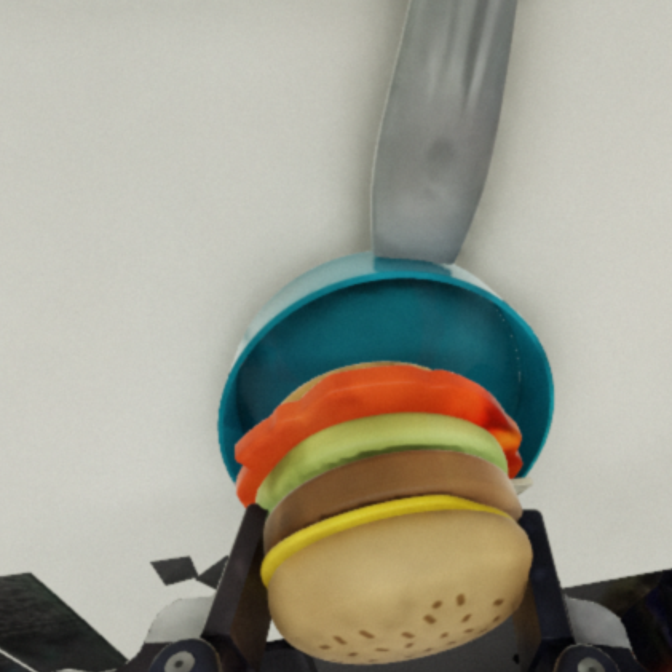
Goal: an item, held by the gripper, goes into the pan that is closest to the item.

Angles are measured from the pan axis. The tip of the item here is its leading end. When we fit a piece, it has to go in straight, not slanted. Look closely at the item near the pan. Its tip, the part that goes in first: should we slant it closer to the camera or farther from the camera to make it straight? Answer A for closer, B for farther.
B
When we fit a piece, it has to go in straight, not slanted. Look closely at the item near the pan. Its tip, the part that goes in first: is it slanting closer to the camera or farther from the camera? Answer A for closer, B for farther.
A
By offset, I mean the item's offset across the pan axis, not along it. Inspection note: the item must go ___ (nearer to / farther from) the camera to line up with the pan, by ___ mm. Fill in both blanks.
Farther from, 17.4 mm
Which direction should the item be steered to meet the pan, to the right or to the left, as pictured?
It should be steered to the right.
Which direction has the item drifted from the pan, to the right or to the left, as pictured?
It has drifted to the left.
